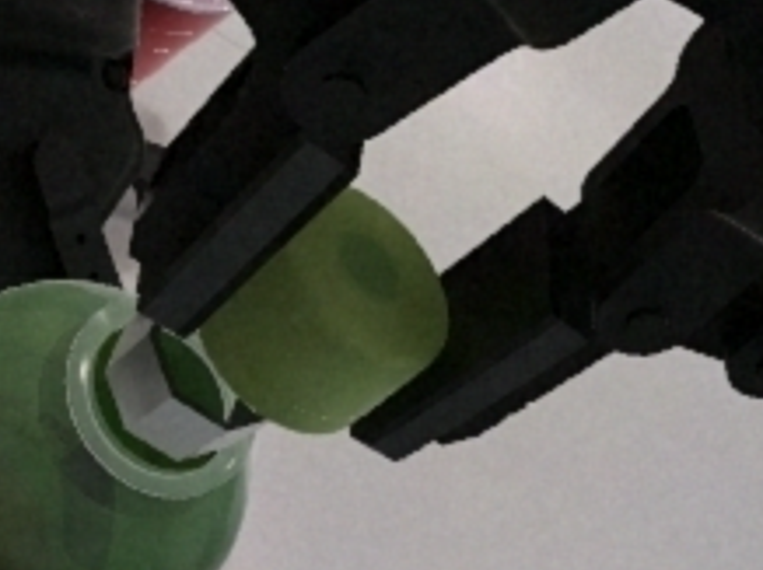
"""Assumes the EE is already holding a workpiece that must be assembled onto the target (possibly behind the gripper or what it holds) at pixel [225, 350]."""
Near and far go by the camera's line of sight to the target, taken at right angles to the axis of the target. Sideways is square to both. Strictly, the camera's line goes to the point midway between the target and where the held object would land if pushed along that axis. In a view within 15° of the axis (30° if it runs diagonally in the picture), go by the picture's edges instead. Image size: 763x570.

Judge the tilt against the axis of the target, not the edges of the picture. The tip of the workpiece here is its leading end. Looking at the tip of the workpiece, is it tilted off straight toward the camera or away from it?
Toward
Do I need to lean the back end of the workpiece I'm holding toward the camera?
Yes.
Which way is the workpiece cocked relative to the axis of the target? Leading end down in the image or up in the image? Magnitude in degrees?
down, 4°
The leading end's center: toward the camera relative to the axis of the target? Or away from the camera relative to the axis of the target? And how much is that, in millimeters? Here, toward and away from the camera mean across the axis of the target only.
away, 2.3 mm
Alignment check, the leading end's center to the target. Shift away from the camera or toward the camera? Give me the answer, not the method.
toward
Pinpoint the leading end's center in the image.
(284, 338)
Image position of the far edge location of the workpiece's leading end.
(337, 302)
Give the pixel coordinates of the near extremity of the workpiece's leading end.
(223, 381)
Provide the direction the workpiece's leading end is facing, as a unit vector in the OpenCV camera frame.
[-0.66, 0.54, 0.52]
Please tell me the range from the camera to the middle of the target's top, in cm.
14.4 cm
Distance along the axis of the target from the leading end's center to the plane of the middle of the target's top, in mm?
9.1 mm
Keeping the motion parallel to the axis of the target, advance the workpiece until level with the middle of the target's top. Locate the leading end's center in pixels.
(249, 362)
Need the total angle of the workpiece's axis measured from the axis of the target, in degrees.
10°
